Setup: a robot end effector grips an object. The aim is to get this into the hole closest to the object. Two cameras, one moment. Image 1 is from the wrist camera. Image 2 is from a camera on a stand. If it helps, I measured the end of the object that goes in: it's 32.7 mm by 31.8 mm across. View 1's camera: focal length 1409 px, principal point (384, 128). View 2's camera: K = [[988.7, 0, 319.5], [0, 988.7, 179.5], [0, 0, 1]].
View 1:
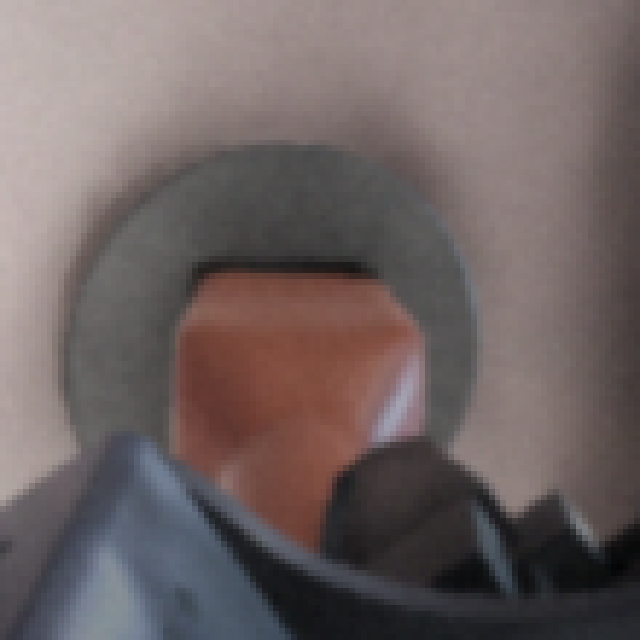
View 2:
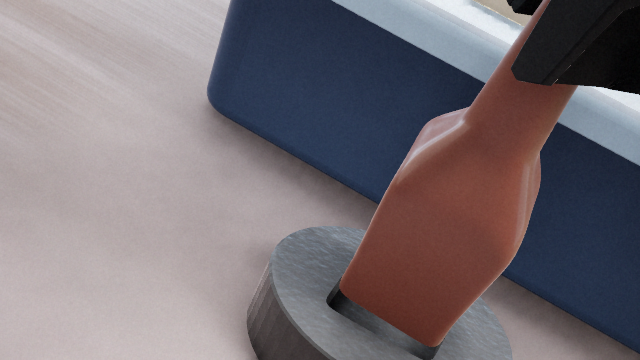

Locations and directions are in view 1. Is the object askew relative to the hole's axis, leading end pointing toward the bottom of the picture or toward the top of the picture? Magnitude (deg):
Up, 2°
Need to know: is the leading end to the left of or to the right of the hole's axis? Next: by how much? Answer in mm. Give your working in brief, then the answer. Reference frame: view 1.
Leading end at (291, 366), hole at (282, 355)
Gap along the axis ≈ 7.4 mm
Pushed straight in, it lands at (281, 356)
Its miss has a component of 0.8 px to the left
Scale that way ≈ 5.69 px/mm
Offset = 0.8 / 5.69 = 0.1 mm
Answer: Left, 0.1 mm
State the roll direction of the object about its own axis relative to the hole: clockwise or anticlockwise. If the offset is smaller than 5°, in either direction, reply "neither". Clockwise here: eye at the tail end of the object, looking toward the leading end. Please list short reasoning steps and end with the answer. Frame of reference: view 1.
Across its leading end, its midline runs from (193, 363) to (389, 369)
Matched to the hole, that would run from (193, 360) to (389, 371)
So it's rolled about 2° anticlockwise
Answer: neither
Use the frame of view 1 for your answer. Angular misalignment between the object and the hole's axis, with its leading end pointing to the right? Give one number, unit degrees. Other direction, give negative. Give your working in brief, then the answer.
Leading end at (291, 366)
50 mm back along its center line: (297, 470)
If it were straight, that would be at (384, 450)
The difference has a component of 84.8 px to the left
At about 7.31 px/mm, that's 84.8 / 7.31 = 11.6 mm
Its tail end leans asin(11.6 / 50) = 13° that way, so its leading end points to the right
Answer: +13
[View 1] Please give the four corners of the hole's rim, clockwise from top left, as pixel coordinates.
(190, 257), (382, 262), (369, 448), (177, 452)
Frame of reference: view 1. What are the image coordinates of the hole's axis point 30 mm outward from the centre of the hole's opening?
(329, 398)
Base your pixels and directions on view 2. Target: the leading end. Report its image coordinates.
(404, 285)
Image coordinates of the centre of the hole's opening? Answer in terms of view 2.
(393, 305)
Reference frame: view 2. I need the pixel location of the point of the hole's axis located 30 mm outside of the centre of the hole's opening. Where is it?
(440, 219)
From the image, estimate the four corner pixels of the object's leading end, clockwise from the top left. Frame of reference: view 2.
(375, 222), (471, 279), (437, 355), (332, 292)
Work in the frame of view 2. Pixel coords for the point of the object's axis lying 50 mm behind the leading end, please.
(487, 158)
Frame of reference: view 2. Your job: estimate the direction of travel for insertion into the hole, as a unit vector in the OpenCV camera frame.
[-0.38, 0.81, 0.45]
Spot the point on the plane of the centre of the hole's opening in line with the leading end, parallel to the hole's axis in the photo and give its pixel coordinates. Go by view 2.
(393, 306)
